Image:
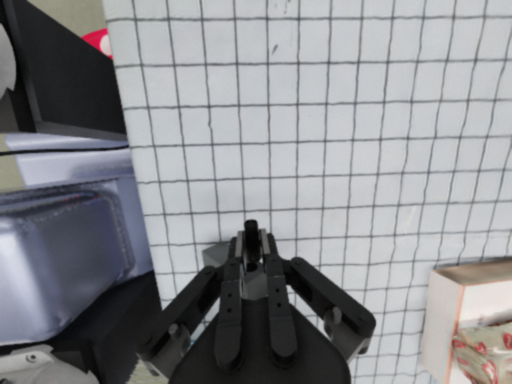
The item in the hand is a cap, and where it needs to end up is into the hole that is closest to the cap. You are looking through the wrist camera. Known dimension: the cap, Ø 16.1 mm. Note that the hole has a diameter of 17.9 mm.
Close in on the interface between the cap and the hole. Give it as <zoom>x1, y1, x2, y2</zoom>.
<zoom>210, 210, 310, 310</zoom>
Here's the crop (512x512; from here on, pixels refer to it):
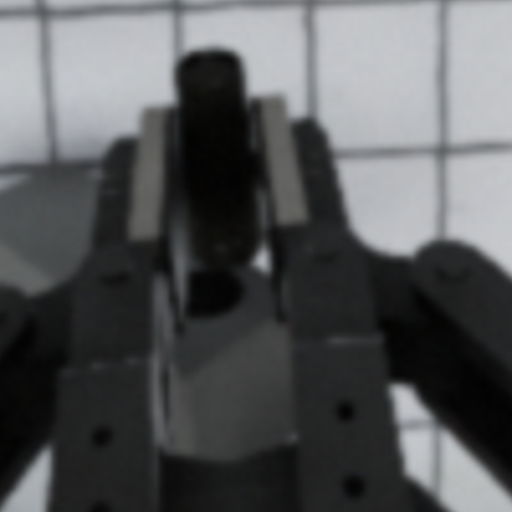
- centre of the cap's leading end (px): [227, 242]
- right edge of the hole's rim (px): [244, 288]
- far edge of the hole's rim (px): [202, 268]
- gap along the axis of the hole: 16 mm
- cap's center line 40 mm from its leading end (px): [210, 81]
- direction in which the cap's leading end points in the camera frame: [0.08, 0.92, 0.38]
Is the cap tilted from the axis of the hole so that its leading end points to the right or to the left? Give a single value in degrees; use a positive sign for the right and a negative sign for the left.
+1
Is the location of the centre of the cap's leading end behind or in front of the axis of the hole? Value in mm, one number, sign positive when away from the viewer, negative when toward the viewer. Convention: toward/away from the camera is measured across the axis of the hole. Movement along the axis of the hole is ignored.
-7
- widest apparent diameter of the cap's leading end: 77 px
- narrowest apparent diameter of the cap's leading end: 55 px
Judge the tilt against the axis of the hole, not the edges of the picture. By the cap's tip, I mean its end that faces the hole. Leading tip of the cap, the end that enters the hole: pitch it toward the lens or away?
Toward the lens
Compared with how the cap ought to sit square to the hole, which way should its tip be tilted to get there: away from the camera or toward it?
Toward it
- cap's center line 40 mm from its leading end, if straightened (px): [211, 64]
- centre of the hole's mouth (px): [204, 292]
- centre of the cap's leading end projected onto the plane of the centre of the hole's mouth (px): [233, 310]
